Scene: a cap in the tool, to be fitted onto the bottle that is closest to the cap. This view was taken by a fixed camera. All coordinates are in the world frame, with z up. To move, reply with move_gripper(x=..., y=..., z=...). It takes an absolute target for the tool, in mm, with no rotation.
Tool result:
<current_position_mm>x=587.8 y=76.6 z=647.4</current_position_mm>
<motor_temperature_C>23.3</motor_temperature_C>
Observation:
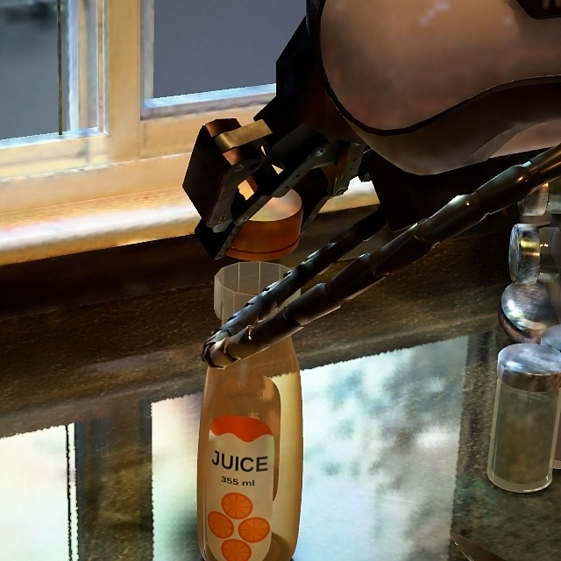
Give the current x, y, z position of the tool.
x=587.8 y=76.6 z=647.4
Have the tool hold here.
move_gripper(x=587.8, y=76.6, z=647.4)
